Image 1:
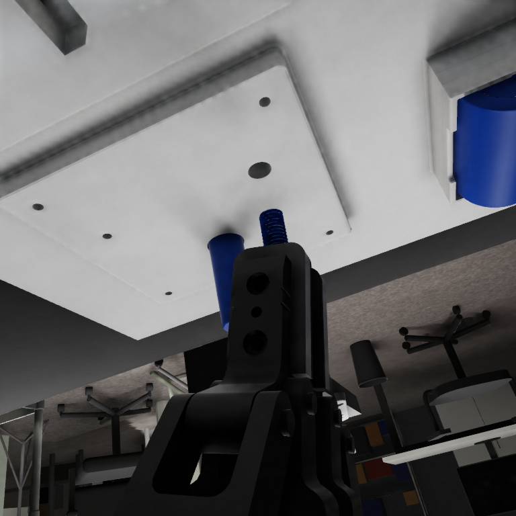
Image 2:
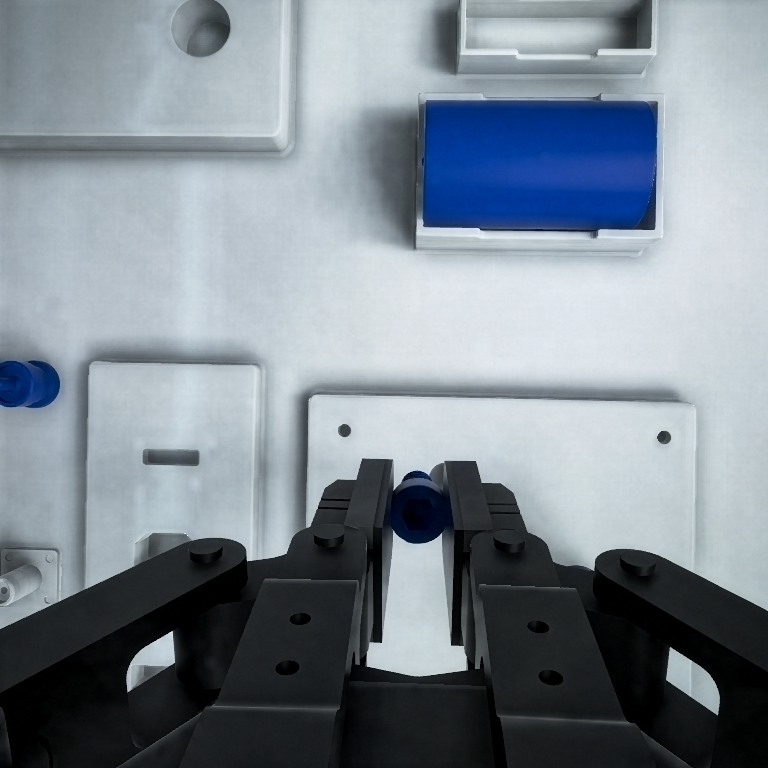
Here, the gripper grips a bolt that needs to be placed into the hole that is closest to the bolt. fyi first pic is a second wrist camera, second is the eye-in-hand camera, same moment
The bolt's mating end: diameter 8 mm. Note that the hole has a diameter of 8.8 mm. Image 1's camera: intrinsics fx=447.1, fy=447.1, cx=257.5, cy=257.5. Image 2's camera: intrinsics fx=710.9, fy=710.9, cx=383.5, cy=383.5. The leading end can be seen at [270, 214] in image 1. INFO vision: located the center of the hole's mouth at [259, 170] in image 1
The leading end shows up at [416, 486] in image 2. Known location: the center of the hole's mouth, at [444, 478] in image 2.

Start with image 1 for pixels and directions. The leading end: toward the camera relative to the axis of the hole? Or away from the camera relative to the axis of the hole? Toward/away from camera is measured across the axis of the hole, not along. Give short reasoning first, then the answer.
Leading end at [270, 214], hole at [259, 170]
Gap along the axis ≈ 26.6 mm
Pushed straight in, it lands at [255, 156]
Its miss has a component of 14.6 px toward the camera
Scale that way ≈ 1.82 px/mm
Offset = 14.6 / 1.82 = 8.0 mm
Answer: Toward
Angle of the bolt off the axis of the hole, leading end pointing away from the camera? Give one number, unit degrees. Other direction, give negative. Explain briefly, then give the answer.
If it were straight, the bolt would be seen about 55° from end-on
It's seen about 56° from end-on
Its tail end leans 56 - 55 = 1° away from the camera, so its leading end points toward the camera
Answer: -1
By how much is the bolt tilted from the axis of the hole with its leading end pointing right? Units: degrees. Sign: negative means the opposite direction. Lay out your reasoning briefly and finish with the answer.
Leading end at [270, 214]
10 mm back along its center line: [275, 240]
If it were straight, that would be at [277, 239]
The difference has a component of 2.2 px left
At about 3.1 px/mm, that's 2.2 / 3.1 = 0.7 mm
Its tail end leans asin(0.7 / 10) = 4° that way, so its leading end points right
Answer: 4
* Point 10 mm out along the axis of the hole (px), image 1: [265, 190]
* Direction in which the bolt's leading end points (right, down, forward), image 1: [-0.13, -0.87, 0.48]
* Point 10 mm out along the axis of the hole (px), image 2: [445, 483]
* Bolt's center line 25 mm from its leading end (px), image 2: [418, 511]
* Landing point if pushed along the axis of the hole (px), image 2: [416, 473]
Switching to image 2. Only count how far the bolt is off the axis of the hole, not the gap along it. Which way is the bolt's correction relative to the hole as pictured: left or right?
Right
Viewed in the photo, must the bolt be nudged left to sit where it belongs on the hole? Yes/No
No
